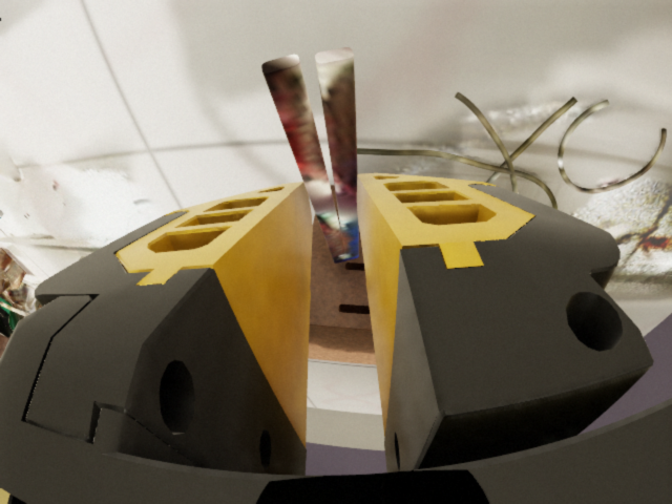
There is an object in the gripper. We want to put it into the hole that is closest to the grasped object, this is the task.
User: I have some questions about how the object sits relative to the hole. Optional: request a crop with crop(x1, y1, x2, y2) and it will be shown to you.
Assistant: crop(300, 150, 440, 290)
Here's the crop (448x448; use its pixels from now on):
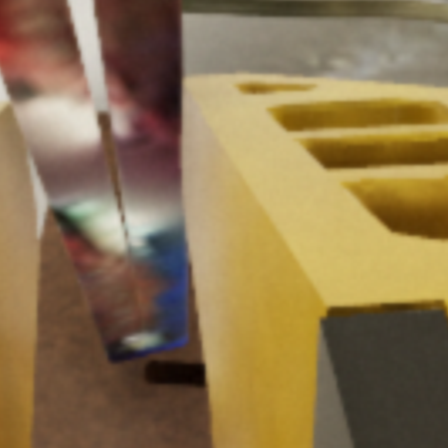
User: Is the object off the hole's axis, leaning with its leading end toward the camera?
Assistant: no
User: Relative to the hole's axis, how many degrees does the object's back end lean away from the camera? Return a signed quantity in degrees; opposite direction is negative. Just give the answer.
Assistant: -19
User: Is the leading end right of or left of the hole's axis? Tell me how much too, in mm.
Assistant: left, 6 mm
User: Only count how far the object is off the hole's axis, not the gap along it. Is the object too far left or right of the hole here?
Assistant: left
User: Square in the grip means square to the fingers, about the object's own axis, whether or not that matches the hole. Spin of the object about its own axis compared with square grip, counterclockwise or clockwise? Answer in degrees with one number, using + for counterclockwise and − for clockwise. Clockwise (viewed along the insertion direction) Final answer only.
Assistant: +10
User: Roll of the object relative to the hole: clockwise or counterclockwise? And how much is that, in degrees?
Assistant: counterclockwise, 19°
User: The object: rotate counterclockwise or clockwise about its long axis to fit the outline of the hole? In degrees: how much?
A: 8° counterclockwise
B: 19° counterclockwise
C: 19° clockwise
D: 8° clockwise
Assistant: C
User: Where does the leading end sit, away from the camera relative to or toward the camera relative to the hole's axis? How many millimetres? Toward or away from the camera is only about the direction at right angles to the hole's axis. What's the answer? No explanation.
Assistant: away, 2 mm
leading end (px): [146, 344]
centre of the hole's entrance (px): [191, 374]
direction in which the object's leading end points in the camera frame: [0.08, 0.31, 0.95]
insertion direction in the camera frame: [0.09, 0.61, 0.79]
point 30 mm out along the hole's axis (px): [181, 222]
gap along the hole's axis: 5 mm
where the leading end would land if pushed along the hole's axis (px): [149, 365]
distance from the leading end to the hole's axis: 6 mm
